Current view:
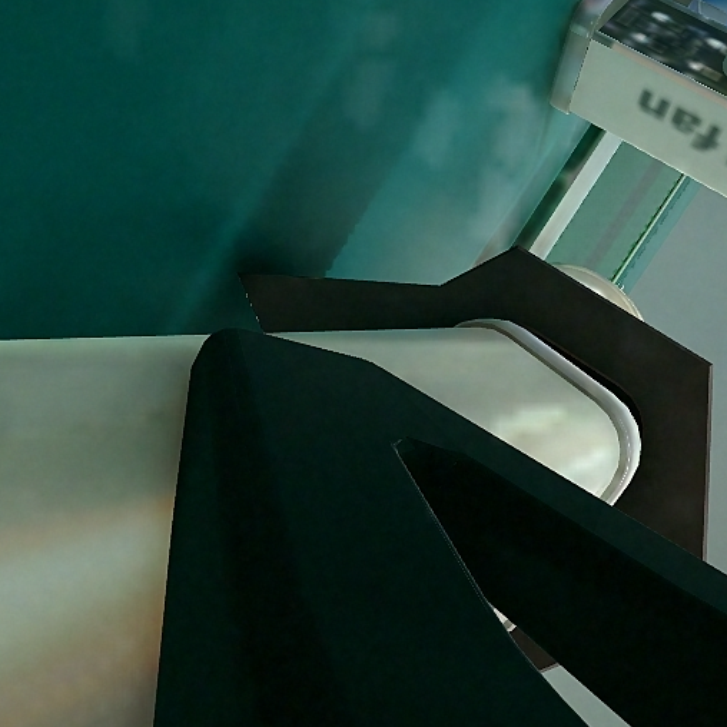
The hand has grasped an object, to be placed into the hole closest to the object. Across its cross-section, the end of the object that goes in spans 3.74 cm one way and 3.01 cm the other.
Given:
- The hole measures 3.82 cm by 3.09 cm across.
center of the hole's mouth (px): (503, 462)
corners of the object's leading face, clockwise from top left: (485, 297), (668, 431), (510, 644), (359, 499)
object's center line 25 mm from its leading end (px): (407, 507)
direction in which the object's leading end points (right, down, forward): [0.51, 0.01, 0.86]
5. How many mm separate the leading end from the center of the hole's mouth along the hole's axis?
Can't tell exactly when looking along the axis: about 0 to 13 mm. A side view would settle it.
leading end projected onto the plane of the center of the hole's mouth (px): (504, 465)
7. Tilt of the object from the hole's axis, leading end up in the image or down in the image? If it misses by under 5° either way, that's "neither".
up
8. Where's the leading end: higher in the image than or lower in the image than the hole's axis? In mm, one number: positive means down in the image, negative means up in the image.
0
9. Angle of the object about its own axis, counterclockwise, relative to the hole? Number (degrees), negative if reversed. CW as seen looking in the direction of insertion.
-2
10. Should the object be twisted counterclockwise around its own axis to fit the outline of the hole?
yes
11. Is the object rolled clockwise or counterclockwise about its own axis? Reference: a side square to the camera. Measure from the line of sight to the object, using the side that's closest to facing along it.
counterclockwise
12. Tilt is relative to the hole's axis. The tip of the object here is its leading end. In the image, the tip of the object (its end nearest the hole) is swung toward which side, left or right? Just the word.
right
